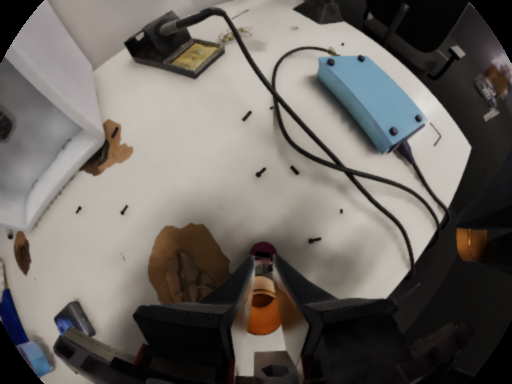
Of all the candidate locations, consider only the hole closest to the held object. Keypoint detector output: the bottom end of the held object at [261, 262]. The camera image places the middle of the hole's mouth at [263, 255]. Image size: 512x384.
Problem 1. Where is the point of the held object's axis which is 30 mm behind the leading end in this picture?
[263, 267]
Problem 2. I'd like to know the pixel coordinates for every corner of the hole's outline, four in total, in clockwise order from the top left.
[255, 251], [271, 253], [270, 259], [254, 257]
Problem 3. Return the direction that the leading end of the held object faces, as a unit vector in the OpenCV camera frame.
[-0.01, 0.24, 0.97]
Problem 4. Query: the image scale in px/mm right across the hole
1.2
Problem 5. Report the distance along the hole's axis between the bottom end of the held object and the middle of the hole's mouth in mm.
Hard to tell from nearly end-on: roughly 0 to 12 mm. A side view would help.
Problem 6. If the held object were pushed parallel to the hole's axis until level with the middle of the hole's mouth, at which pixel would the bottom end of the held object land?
[261, 262]
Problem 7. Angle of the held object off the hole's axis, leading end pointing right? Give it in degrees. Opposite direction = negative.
-1
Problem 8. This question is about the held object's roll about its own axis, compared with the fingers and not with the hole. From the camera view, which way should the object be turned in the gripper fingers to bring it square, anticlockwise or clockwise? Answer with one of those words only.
clockwise
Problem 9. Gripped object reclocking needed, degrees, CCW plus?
-9°
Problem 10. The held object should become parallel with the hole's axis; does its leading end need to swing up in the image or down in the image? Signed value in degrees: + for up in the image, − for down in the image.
-1
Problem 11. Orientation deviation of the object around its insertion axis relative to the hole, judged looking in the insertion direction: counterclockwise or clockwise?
counterclockwise
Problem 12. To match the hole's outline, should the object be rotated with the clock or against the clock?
with
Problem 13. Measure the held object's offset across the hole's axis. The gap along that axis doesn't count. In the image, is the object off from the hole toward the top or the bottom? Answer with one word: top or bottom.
bottom
